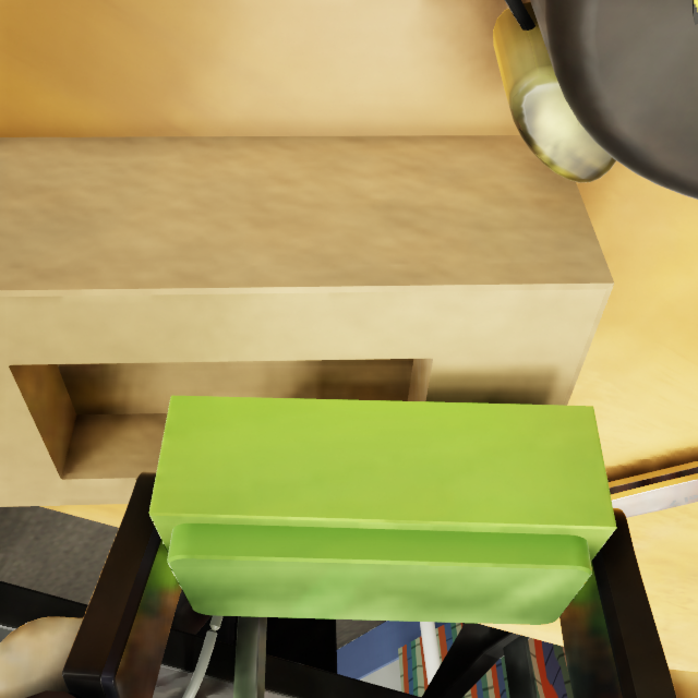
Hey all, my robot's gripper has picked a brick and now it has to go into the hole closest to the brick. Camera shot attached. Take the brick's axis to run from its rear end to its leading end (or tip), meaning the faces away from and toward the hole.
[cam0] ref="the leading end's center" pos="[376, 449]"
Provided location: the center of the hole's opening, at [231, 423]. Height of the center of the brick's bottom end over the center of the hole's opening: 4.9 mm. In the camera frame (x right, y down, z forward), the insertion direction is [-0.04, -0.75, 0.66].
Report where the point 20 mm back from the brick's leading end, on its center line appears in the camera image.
[375, 567]

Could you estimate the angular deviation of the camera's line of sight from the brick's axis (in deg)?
61.8°

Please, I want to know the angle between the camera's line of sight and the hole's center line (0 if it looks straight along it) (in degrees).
54.4°

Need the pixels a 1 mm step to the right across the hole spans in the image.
6.0

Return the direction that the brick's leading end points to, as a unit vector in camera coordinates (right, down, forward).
[0.03, -0.81, 0.58]

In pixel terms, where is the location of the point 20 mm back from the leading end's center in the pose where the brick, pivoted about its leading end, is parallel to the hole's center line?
[385, 561]

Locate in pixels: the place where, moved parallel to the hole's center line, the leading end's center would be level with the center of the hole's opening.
[375, 425]

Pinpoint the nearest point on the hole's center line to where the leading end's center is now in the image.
[229, 448]

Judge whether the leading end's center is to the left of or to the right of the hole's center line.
right

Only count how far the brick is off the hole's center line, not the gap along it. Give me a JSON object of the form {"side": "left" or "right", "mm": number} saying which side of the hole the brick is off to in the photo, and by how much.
{"side": "right", "mm": 24.2}

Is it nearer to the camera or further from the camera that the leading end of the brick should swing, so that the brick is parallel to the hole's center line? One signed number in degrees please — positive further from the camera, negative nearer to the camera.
5.9

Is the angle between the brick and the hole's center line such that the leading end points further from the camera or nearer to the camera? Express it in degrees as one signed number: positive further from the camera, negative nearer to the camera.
-5.9

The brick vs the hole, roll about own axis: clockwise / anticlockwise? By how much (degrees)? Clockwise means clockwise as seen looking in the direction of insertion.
anticlockwise, 1.0°

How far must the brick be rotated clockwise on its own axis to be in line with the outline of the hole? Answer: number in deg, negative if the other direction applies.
1.0

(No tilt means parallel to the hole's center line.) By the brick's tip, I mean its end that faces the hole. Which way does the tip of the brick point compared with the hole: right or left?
Right

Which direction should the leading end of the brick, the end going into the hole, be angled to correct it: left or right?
left

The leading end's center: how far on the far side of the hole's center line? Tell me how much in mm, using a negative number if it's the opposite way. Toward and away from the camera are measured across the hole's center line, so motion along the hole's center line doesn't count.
0.8

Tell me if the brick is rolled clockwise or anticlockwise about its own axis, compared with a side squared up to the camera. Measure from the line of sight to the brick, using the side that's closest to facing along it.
clockwise
